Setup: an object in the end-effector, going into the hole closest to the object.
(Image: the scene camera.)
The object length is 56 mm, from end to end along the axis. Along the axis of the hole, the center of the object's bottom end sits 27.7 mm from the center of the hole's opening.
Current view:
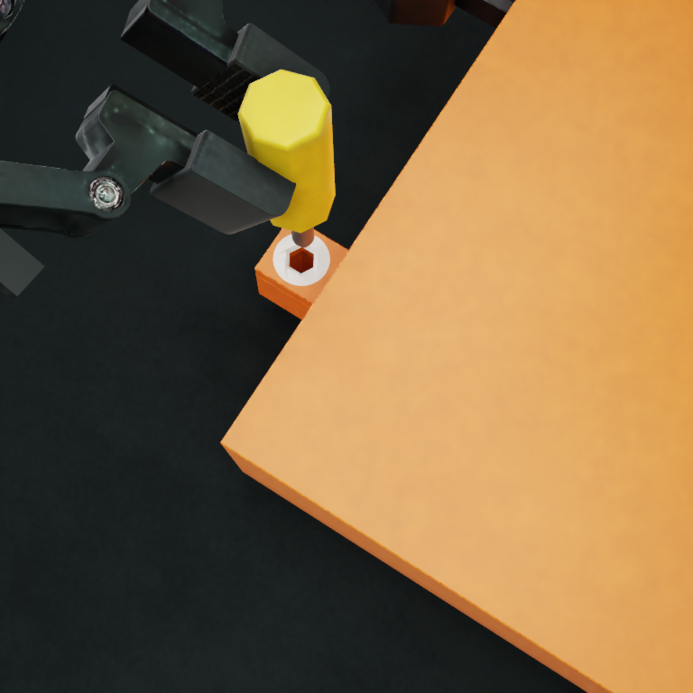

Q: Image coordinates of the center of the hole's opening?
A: (301, 258)

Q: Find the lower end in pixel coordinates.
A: (304, 243)

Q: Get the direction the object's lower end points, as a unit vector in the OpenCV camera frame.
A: [0.01, 0.27, 0.96]

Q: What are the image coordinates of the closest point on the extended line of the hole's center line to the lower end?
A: (301, 216)

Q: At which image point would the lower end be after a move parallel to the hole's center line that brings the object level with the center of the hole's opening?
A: (304, 282)

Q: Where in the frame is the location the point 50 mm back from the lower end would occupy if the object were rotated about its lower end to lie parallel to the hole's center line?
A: (305, 132)

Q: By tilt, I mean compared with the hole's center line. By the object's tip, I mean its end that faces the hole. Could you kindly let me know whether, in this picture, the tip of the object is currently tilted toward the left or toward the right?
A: The tip is tilted toward the right.

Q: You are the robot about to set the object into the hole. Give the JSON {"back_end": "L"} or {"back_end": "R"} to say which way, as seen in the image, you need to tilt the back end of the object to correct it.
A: {"back_end": "R"}

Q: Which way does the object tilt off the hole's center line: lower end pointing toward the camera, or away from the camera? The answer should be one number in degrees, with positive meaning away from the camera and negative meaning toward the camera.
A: -1

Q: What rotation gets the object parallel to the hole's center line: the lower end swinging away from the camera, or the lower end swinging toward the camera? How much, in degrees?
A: away, 1 deg

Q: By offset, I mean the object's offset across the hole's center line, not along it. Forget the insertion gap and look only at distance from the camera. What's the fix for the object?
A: Move it away from the camera.
